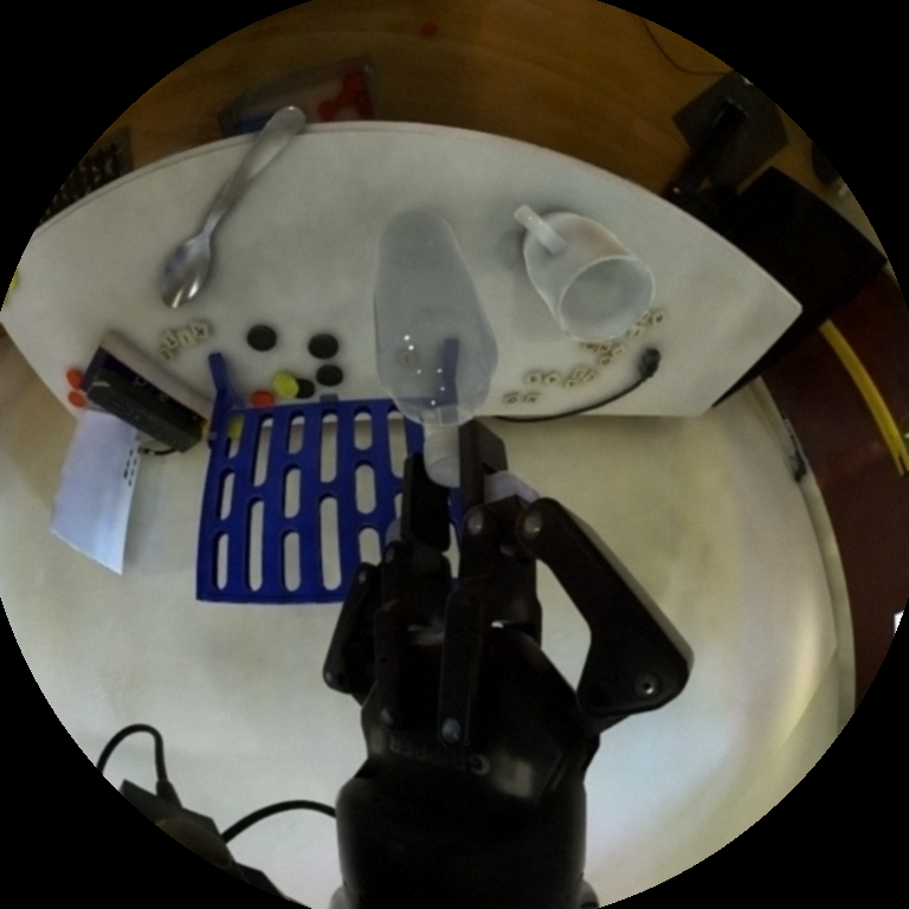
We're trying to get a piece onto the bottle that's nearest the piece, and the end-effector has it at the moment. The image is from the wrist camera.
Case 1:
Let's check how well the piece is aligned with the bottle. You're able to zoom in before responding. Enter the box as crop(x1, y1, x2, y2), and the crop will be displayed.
crop(400, 380, 520, 500)
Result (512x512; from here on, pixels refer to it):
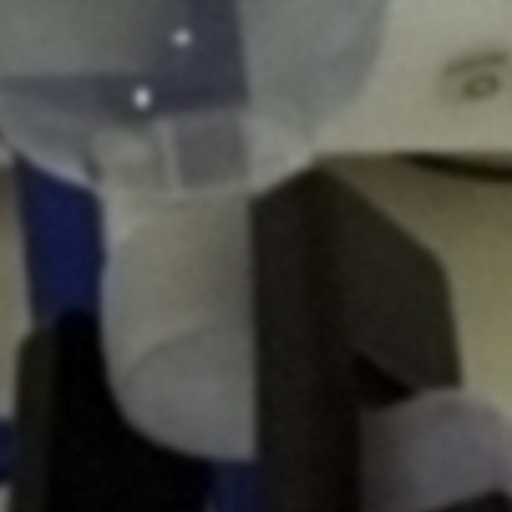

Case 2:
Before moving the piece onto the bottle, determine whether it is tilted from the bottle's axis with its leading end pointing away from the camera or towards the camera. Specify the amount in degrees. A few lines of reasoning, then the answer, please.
Leading end at (241, 286)
10 mm back along its center line: (245, 369)
If it were straight, that would be at (258, 375)
The difference has a component of 6.3 px towards the camera
At about 4.4 px/mm, that's 6.3 / 4.4 = 1.4 mm
Its back end leans asin(1.4 / 10) = 8° that way, so its leading end points away from the camera
Answer: 8 deg away

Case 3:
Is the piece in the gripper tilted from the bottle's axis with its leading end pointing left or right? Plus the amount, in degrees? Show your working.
Leading end at (241, 286)
10 mm back along its center line: (245, 369)
If it were straight, that would be at (258, 375)
The difference has a component of 11.7 px left
At about 10.37 px/mm, that's 11.7 / 10.37 = 1.1 mm
Its back end leans asin(1.1 / 10) = 6° that way, so its leading end points right
Answer: 6 deg right

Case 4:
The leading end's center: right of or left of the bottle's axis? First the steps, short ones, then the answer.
Leading end at (241, 286), bottle at (217, 246)
Gap along the axis ≈ 5.2 mm
Pushed straight on, it lands at (232, 241)
Its miss has a component of 15.6 px right
Scale that way ≈ 9.8 px/mm
Offset = 15.6 / 9.8 = 1.6 mm
Answer: Right
